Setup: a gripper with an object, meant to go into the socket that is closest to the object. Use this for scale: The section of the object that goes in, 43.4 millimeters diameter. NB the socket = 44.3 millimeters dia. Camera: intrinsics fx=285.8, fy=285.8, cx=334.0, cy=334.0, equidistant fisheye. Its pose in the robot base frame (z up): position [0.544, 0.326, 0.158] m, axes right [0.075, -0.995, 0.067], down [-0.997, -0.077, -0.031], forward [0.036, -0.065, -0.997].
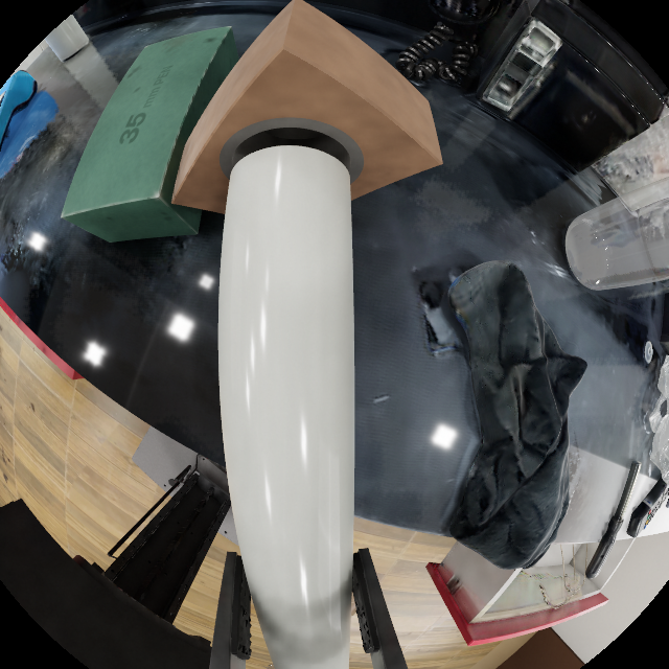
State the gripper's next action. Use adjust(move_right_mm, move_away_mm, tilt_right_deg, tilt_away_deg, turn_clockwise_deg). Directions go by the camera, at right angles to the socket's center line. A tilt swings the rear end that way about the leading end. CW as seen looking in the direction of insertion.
adjust(0.1, -0.3, 0, 0, 0)

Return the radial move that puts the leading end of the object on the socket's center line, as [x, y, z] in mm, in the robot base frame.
[0.0, -0.1, 0.3]

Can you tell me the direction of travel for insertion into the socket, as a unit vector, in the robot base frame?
[1.00, 0.08, 0.00]

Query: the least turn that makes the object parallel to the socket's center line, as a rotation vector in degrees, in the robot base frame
[0, 0, 0]

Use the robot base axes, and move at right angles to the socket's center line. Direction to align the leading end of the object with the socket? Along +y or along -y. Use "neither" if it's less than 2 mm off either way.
neither

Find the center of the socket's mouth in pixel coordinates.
(291, 166)

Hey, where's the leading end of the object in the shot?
(290, 180)

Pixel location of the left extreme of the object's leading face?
(231, 180)

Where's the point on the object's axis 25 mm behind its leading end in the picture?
(287, 242)

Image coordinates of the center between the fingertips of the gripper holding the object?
(299, 565)

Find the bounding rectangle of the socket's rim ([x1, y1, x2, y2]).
[232, 127, 351, 194]

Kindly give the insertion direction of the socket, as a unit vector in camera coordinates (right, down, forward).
[0.00, -1.00, 0.03]

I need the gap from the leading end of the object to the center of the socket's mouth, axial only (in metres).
0.0063

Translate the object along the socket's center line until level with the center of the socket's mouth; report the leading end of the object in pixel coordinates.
(291, 166)

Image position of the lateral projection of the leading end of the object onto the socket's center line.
(290, 179)
